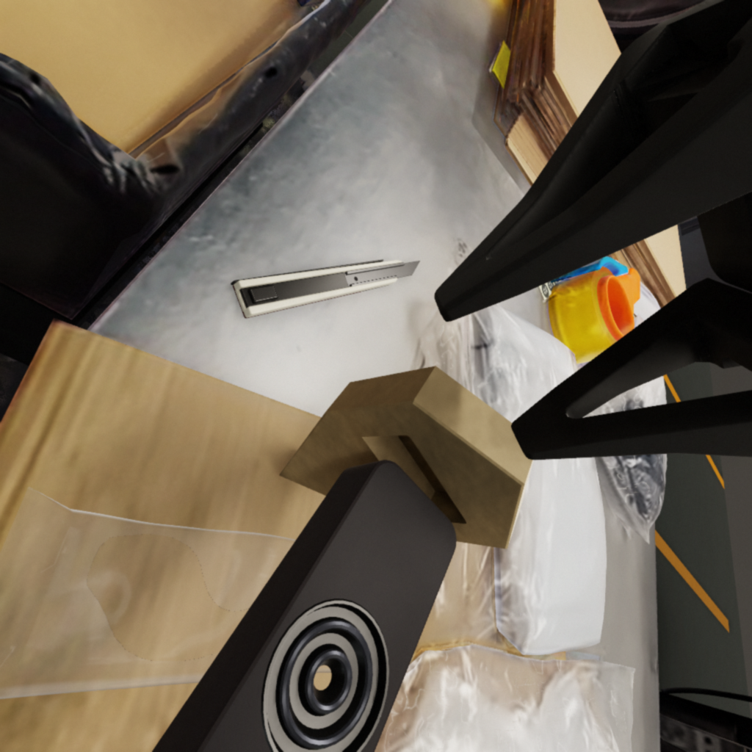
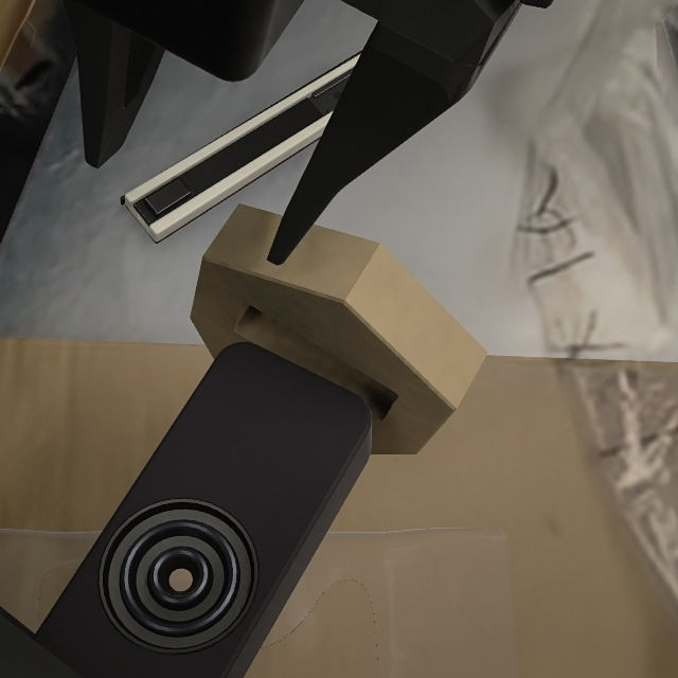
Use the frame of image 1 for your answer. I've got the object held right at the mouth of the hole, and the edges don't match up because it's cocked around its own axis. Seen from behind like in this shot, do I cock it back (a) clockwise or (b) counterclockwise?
a
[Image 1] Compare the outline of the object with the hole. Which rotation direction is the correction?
Clockwise
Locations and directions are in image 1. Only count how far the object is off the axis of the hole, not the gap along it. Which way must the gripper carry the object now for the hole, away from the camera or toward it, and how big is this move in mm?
Toward the camera, 2.3 mm.
